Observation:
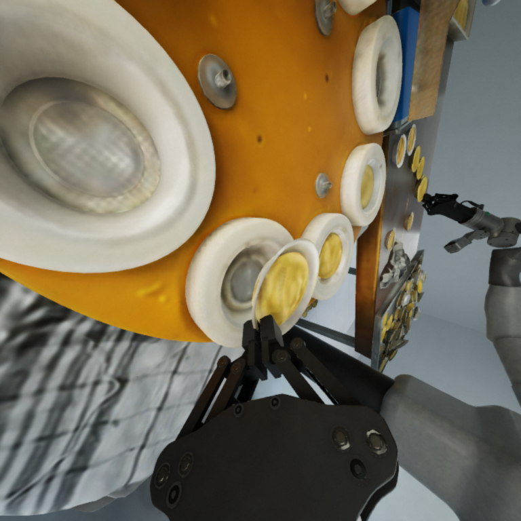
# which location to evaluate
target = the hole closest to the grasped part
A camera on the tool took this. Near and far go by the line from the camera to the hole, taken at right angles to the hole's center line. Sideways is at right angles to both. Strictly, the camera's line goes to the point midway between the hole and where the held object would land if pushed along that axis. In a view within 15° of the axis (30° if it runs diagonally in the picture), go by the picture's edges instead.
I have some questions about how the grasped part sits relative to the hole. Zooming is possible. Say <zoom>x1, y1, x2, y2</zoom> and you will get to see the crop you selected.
<zoom>130, 180, 330, 380</zoom>
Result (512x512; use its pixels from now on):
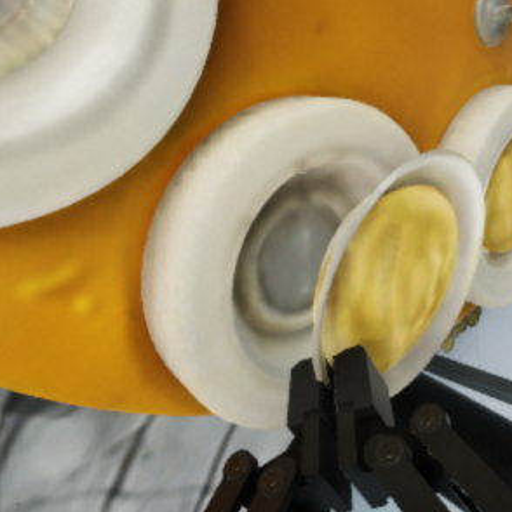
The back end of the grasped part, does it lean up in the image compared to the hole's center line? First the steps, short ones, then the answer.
Leading end at (373, 264)
10 mm back along its center line: (400, 277)
If it were straight, that would be at (399, 275)
The difference has a component of 2.3 px down in the image
At about 3.58 px/mm, that's 2.3 / 3.58 = 0.6 mm
Its back end leans asin(0.6 / 10) = 3° that way, so its leading end points up in the image
Final answer: no
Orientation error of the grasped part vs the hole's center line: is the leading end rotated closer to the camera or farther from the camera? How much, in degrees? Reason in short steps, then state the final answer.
Leading end at (373, 264)
10 mm back along its center line: (400, 277)
If it were straight, that would be at (399, 275)
The difference has a component of 2.1 px farther from the camera
At about 2.09 px/mm, that's 2.1 / 2.09 = 1.0 mm
Its back end leans asin(1.0 / 10) = 6° that way, so its leading end points closer to the camera
Final answer: 6° closer
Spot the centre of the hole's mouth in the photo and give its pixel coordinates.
(332, 270)
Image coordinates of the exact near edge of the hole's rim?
(245, 236)
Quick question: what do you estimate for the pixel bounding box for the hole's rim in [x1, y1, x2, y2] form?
[232, 158, 404, 378]
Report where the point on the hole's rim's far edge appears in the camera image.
(394, 294)
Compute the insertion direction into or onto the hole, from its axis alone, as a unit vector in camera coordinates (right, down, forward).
[-0.68, -0.21, 0.71]
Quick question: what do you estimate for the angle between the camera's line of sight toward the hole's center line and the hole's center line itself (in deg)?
47
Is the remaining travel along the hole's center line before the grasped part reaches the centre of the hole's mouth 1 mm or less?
no
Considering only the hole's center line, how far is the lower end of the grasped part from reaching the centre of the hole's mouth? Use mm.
12.6 mm
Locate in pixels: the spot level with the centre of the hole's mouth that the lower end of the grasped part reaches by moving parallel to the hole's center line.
(343, 252)
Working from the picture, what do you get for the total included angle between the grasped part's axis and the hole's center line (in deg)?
7
